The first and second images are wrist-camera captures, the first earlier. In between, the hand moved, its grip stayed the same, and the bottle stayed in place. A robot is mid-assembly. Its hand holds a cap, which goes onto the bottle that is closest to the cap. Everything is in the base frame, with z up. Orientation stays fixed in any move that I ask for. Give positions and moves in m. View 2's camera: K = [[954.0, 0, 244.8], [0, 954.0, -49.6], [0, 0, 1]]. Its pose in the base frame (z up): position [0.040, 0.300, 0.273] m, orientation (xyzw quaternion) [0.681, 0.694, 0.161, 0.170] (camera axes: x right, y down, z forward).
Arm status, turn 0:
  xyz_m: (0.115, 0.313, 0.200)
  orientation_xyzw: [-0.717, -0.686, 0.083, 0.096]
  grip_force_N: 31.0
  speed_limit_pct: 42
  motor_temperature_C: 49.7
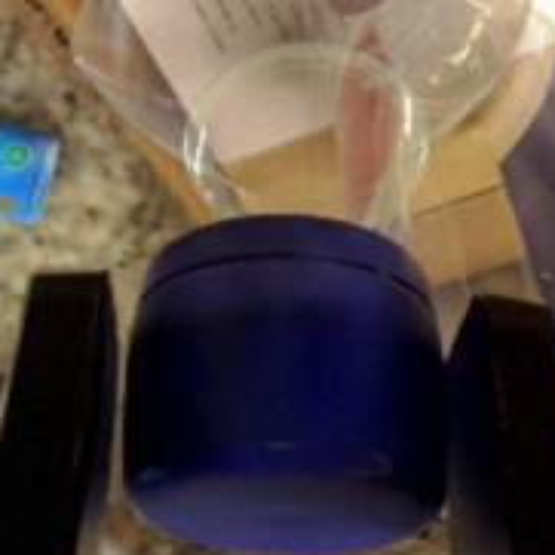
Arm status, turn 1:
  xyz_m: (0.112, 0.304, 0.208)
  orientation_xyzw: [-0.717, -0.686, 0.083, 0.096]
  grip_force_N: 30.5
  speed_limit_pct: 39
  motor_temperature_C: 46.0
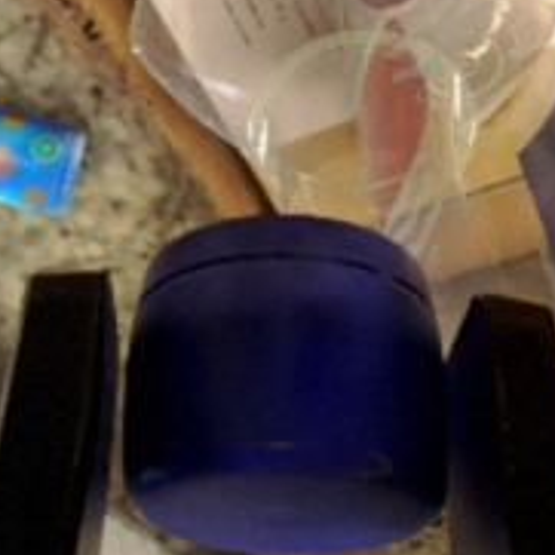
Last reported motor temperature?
46.0 C
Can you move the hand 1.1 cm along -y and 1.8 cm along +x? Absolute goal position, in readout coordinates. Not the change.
(0.130, 0.293, 0.208)
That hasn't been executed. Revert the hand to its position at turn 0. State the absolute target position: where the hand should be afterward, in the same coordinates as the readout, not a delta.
(0.115, 0.313, 0.200)
